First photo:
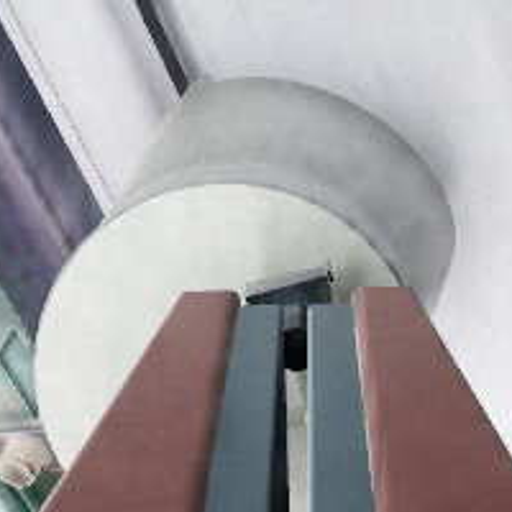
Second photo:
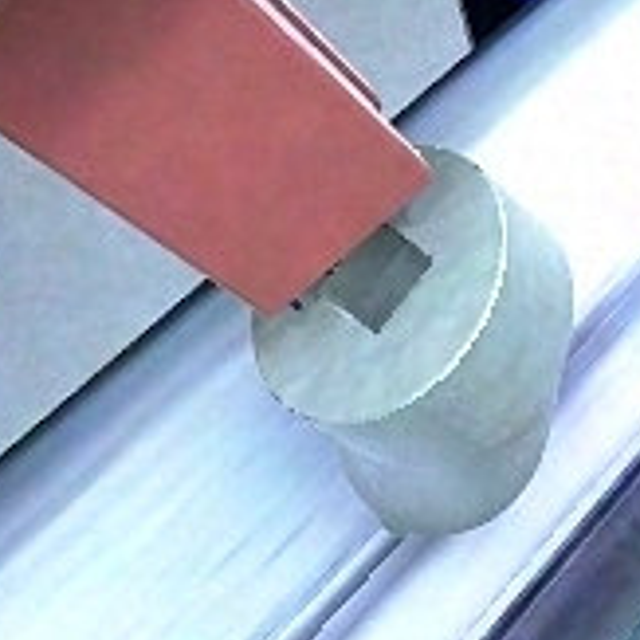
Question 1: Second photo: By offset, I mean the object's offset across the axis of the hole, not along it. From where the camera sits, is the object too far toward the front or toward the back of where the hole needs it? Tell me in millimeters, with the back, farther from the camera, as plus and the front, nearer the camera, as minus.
+7 mm

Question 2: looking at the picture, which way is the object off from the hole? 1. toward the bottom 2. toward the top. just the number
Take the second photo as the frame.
1

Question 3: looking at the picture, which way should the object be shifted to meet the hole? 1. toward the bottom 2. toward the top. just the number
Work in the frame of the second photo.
2

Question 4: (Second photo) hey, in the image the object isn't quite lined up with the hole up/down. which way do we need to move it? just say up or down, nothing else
up
